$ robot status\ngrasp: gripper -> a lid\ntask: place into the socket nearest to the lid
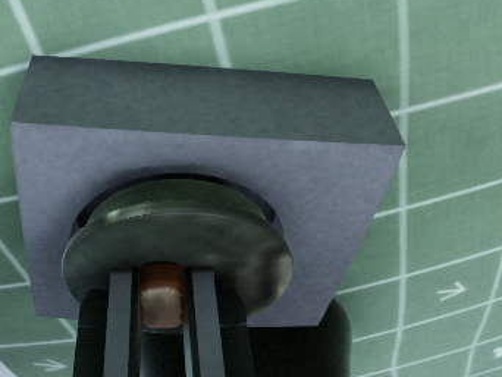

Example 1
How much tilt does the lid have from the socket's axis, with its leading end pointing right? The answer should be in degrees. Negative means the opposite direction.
0
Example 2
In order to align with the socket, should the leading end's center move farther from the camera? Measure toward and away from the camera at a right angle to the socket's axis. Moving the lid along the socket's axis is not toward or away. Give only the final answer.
Yes
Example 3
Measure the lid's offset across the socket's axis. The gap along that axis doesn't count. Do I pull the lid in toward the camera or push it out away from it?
Push it out away from the camera, 7.3 mm.
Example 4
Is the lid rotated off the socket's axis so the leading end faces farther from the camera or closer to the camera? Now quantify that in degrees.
4 degrees closer
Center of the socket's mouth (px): (176, 250)
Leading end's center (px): (177, 238)
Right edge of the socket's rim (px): (283, 245)
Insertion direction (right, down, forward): [0.00, -0.59, 0.81]
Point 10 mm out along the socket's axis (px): (177, 278)
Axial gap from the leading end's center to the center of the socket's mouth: 1.8 mm
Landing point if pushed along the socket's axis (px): (176, 233)
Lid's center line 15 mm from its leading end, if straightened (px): (178, 283)
